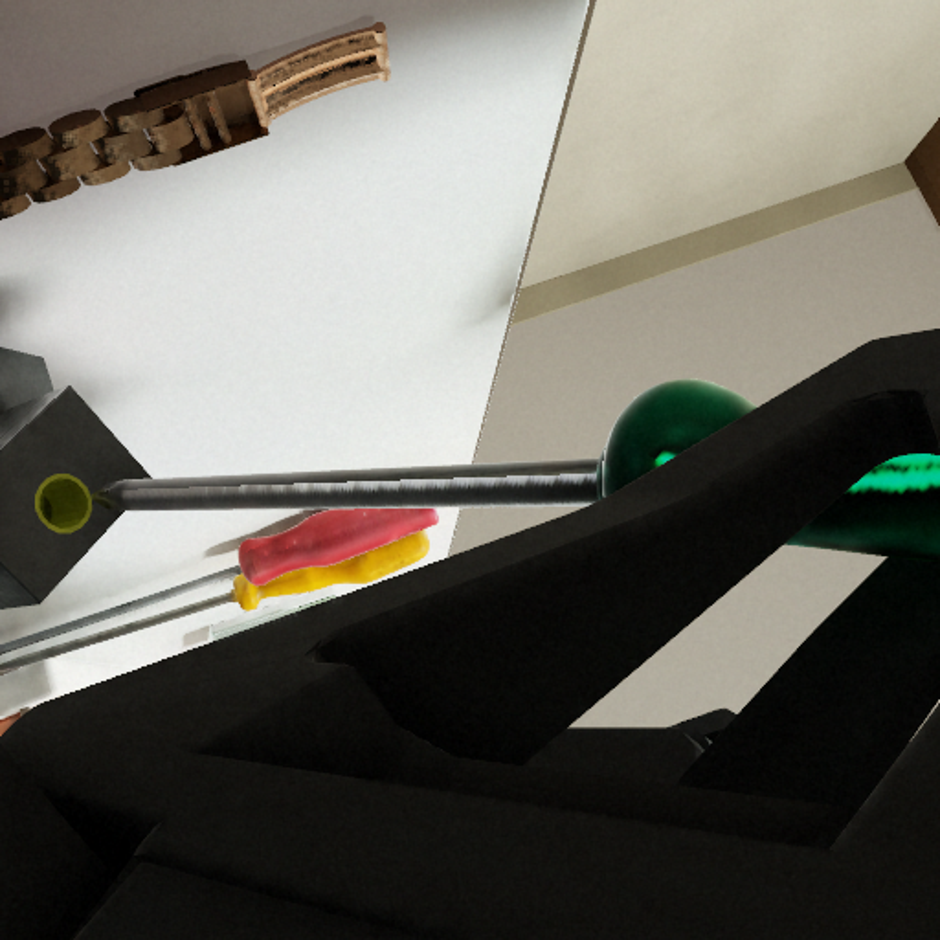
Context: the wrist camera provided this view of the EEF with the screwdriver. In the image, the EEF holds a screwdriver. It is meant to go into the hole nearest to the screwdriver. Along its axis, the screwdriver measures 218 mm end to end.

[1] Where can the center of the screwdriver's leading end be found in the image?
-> (91, 496)

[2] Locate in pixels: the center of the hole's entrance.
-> (64, 503)

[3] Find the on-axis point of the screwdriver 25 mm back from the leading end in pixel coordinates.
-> (163, 494)

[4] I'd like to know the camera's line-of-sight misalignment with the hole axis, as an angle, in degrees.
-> 28

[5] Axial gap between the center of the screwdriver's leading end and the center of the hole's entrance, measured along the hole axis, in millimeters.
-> 10.6 mm

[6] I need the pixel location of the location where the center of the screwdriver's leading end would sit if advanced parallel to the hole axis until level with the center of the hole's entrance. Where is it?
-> (63, 503)

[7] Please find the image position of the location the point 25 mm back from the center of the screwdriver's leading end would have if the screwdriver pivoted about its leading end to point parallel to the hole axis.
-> (165, 478)

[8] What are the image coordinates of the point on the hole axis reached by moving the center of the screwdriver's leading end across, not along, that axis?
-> (91, 496)

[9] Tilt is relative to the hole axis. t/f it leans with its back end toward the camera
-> true

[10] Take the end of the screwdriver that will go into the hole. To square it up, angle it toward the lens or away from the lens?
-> Toward the lens

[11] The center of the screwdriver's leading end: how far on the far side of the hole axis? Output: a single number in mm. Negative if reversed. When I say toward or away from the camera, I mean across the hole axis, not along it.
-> 0.0
